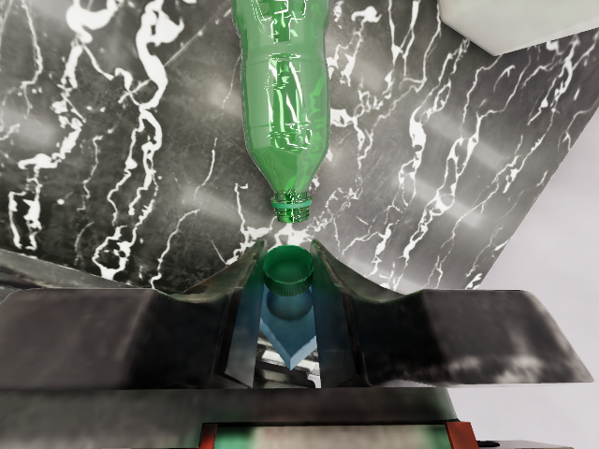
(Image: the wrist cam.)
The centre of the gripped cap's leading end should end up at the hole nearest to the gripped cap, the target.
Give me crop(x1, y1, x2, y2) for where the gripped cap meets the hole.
crop(210, 210, 370, 370)
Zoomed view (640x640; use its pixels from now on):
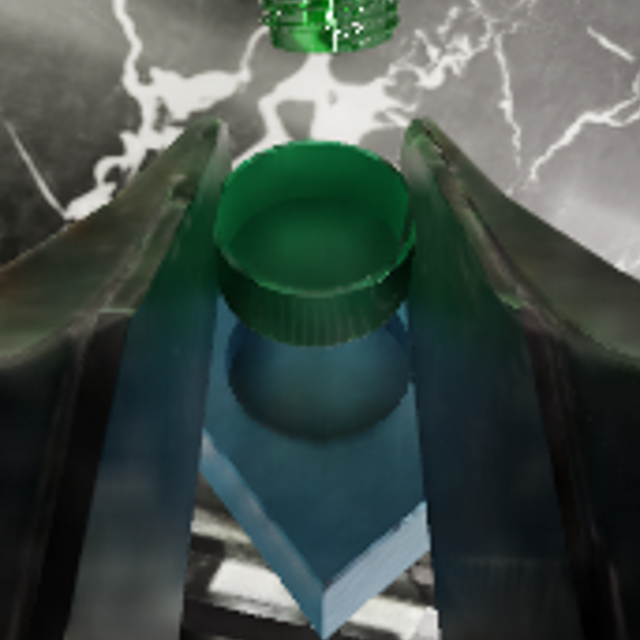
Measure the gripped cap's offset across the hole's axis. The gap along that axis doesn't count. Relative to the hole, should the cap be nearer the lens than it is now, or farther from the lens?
Farther
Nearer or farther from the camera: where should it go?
farther
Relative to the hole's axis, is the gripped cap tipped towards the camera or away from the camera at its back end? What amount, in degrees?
towards, 2°
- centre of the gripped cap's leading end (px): (315, 268)
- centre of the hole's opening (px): (320, 354)
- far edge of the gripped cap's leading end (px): (315, 195)
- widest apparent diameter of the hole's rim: 189 px
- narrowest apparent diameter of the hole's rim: 160 px
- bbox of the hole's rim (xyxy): [225, 280, 414, 441]
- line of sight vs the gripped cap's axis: 38°
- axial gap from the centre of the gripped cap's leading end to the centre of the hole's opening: 35.0 mm
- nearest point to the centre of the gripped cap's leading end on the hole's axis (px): (320, 221)
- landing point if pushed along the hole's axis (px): (315, 400)
